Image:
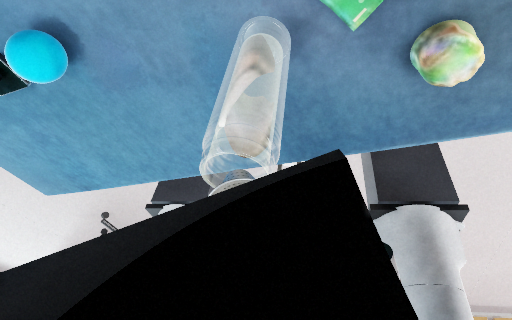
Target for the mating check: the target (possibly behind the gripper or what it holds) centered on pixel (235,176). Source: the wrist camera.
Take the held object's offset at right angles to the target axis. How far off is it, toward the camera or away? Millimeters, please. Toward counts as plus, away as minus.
+4.6 mm
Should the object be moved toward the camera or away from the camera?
away from the camera
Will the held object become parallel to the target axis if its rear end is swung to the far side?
yes
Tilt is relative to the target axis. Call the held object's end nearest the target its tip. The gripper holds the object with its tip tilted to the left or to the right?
The tip is tilted to the left.
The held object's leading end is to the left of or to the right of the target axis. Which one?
right
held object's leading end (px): (238, 180)
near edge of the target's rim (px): (239, 155)
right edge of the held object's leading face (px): (252, 181)
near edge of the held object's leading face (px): (240, 168)
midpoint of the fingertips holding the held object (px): (241, 212)
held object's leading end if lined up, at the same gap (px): (233, 182)
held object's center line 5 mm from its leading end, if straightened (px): (237, 185)
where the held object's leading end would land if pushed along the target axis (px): (240, 173)
